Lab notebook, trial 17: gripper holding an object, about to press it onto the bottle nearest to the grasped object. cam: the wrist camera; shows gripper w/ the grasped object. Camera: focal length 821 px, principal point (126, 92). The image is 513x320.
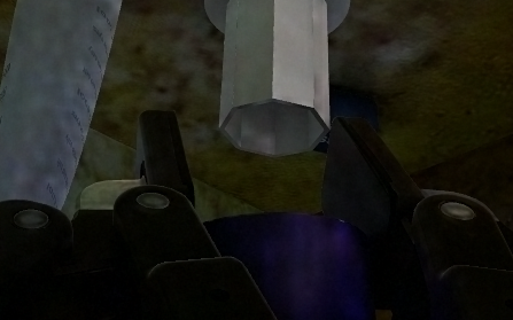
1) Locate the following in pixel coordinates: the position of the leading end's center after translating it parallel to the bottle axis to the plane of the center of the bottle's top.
(271, 97)

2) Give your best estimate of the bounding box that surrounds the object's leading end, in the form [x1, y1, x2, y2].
[172, 211, 367, 270]

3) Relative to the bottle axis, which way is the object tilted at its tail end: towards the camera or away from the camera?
away

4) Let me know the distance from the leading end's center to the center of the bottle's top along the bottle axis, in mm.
32.9 mm

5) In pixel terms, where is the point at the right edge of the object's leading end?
(366, 241)

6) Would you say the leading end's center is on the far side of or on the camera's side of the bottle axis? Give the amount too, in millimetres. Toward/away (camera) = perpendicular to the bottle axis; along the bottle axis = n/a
camera's side, 12.2 mm

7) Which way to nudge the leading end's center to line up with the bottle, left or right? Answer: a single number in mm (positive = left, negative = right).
-0.7

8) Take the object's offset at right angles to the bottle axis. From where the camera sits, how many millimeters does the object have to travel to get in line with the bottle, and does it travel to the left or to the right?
0.7 mm, to the right

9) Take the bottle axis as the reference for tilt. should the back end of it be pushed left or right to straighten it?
left
